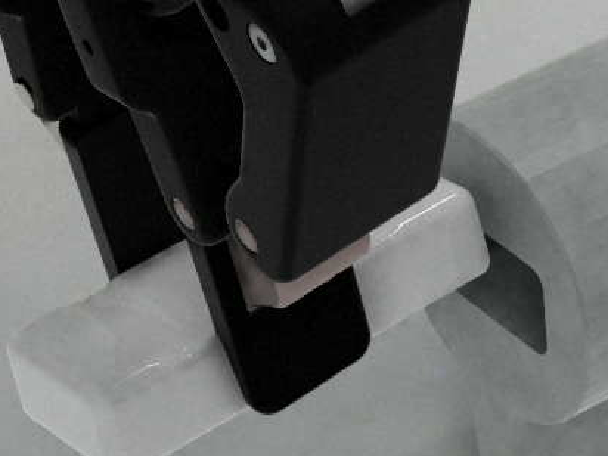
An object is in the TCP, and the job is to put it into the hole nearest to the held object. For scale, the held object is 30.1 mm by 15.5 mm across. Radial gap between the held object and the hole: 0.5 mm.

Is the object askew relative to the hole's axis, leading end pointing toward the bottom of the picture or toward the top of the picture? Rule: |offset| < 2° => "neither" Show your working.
Leading end at [433, 201]
50 mm back along its center line: [170, 347]
If it were straight, that would be at [162, 327]
The difference has a component of 21.1 px toward the bottom of the picture
At about 6.67 px/mm, that's 21.1 / 6.67 = 3.2 mm
Its back end leans asin(3.2 / 50) = 4° that way, so its leading end points toward the top of the picture
=> Up
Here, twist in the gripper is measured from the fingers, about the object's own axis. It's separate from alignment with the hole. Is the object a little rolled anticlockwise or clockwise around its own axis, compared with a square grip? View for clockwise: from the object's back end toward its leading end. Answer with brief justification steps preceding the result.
Across its leading end, its midline runs from [423, 161] to [442, 240]
Square in the fingers, that would run from [427, 163] to [438, 237]
So it's rolled about 9° anticlockwise
=> Anticlockwise
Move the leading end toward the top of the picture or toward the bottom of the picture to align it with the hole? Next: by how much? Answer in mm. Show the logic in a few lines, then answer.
Leading end at [433, 201], hole at [485, 273]
Gap along the axis ≈ 3.3 mm
Pushed straight in, it lands at [450, 193]
Its miss has a component of 88.0 px toward the top of the picture
Scale that way ≈ 6.38 px/mm
Offset = 88.0 / 6.38 = 13.8 mm
=> Down, 13.8 mm
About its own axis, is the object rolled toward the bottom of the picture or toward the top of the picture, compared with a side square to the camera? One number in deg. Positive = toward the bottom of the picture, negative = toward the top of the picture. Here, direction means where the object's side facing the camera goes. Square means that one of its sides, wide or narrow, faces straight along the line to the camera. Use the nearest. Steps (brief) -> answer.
Across its leading end, its midline runs from [423, 161] to [442, 240]
Square to the camera, that would run from [410, 160] to [455, 241]
So it's rolled about 33° toward the bottom of the picture
=> 33
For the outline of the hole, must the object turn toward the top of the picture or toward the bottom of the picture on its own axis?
Down
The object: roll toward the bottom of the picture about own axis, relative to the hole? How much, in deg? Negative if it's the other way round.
-9
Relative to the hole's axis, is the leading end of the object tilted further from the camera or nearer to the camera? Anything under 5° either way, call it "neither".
neither
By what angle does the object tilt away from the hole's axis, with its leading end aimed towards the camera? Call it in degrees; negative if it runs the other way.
1
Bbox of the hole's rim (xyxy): [424, 188, 547, 361]
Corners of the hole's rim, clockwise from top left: [424, 188], [542, 275], [547, 361], [431, 272]
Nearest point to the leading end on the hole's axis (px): [468, 282]
